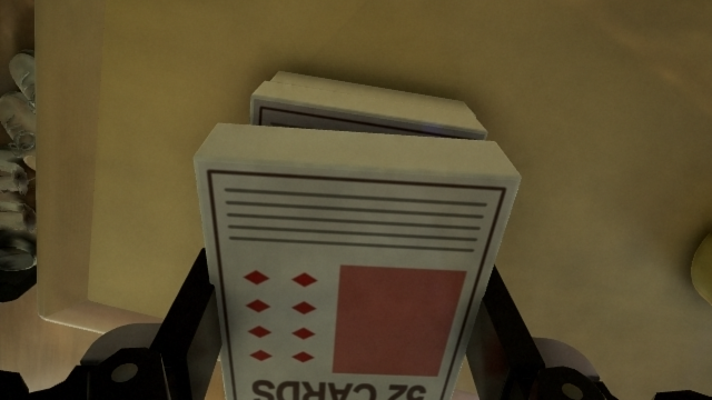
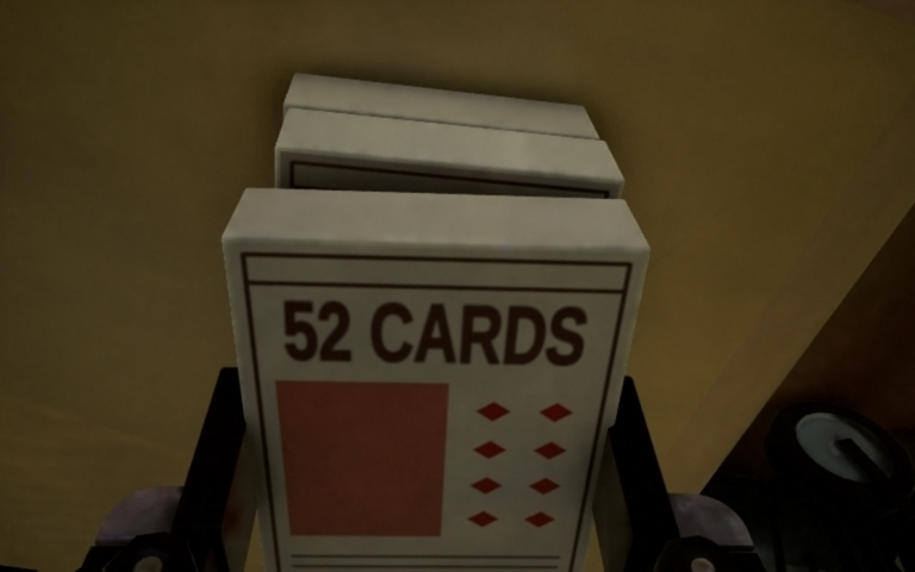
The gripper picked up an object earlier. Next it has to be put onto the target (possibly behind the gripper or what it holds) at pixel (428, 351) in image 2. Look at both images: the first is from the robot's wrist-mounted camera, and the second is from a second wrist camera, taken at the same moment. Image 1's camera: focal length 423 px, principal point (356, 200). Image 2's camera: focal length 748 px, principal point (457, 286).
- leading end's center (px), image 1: (346, 277)
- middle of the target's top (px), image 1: (347, 251)
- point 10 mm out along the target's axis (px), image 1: (346, 270)
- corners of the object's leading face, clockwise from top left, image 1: (216, 121), (496, 140), (431, 380), (241, 374)
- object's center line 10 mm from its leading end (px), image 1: (346, 303)
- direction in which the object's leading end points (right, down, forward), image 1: [-0.02, -0.52, 0.85]
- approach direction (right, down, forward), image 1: [0.00, -0.46, 0.89]
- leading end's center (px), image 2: (430, 396)
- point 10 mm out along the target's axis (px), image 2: (429, 382)
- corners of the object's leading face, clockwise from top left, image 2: (244, 186), (626, 198), (562, 547), (283, 545)
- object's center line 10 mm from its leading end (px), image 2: (430, 430)
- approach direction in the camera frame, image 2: [-0.05, -0.58, 0.81]
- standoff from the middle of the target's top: 13.9 mm
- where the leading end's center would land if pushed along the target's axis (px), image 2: (428, 352)
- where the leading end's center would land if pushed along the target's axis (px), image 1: (347, 250)
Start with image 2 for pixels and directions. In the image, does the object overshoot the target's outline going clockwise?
No.
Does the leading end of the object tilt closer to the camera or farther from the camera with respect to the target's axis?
farther
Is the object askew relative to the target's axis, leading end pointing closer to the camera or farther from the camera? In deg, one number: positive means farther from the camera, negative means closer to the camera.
4
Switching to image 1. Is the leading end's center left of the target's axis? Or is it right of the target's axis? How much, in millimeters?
0.1 mm left
